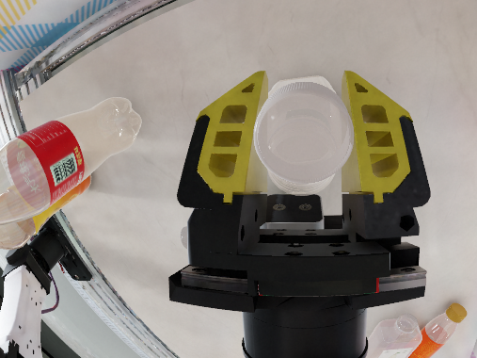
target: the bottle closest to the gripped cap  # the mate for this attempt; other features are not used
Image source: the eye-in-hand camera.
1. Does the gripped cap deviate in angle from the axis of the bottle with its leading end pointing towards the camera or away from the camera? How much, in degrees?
Towards, 2°
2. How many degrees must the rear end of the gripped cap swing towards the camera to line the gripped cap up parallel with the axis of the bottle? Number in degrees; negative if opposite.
2
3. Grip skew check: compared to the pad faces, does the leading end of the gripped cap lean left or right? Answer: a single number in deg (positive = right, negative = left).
0
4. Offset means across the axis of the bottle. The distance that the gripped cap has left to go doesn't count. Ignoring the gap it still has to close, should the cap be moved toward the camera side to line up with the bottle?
No
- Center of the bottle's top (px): [301, 165]
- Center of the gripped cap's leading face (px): [304, 127]
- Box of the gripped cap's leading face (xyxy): [258, 81, 349, 168]
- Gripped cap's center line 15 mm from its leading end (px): [303, 139]
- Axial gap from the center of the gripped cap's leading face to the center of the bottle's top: 12 mm
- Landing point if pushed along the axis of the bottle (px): [304, 119]
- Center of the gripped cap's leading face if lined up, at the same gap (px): [301, 176]
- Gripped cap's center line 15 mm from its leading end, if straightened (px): [304, 138]
